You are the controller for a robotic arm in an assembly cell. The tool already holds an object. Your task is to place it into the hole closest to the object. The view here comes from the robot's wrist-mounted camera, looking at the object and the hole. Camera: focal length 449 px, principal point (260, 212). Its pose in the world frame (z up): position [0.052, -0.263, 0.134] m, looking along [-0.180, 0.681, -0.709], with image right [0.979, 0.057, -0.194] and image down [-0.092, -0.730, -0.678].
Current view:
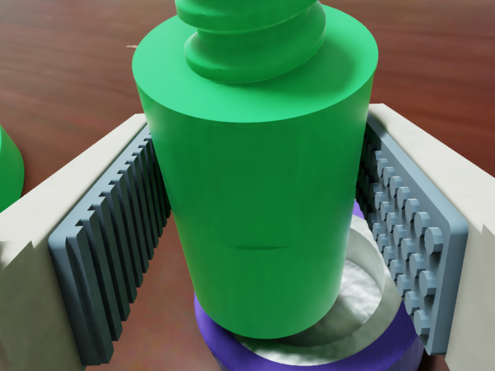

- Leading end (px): (266, 270)
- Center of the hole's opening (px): (306, 275)
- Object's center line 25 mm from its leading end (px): (263, 211)
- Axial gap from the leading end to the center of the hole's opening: 5.7 mm
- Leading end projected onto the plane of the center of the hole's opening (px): (270, 281)
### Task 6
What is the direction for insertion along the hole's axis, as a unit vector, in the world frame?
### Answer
[0.00, 0.00, -1.00]
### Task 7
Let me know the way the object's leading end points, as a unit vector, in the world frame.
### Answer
[-0.15, 0.02, -0.99]
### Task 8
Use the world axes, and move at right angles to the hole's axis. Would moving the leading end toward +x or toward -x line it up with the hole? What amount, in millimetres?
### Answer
10.6 mm +x
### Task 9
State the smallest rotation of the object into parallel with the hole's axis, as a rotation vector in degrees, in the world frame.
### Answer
[-1, -9, 0]
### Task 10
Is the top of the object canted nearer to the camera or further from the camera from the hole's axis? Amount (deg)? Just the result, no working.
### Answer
3° nearer
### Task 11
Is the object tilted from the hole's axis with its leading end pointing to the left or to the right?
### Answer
Left
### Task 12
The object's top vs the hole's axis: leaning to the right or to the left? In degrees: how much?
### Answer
8° right
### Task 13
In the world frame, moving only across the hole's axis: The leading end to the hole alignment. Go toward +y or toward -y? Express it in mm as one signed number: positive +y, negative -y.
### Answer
1.1
